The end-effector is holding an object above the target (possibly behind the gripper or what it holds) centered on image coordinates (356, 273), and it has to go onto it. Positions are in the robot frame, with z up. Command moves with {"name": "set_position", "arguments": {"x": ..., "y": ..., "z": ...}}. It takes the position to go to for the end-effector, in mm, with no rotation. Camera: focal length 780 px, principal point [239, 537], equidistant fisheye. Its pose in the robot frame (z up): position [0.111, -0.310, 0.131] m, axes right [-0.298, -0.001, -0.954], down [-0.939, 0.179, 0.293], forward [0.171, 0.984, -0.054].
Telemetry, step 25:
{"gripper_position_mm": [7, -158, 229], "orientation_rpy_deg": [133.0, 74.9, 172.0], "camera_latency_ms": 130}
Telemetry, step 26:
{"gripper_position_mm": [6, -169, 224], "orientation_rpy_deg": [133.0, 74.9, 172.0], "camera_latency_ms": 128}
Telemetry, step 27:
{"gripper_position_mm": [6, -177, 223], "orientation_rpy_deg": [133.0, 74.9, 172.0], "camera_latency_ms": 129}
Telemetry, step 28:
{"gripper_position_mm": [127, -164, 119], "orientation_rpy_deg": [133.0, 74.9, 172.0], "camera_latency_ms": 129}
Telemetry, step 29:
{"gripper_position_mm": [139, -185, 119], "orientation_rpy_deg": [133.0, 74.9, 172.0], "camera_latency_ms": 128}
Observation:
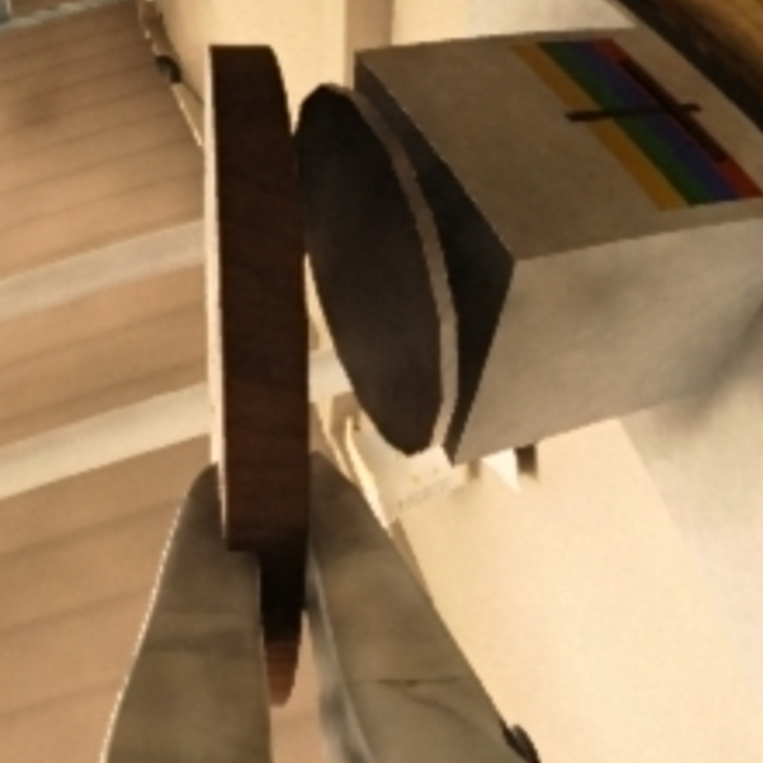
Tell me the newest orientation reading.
[133.0, 74.9, 172.0]

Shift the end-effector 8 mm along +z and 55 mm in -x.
{"name": "set_position", "arguments": {"x": 84, "y": -185, "z": 127}}

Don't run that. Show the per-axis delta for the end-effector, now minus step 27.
[133, -8, -104]
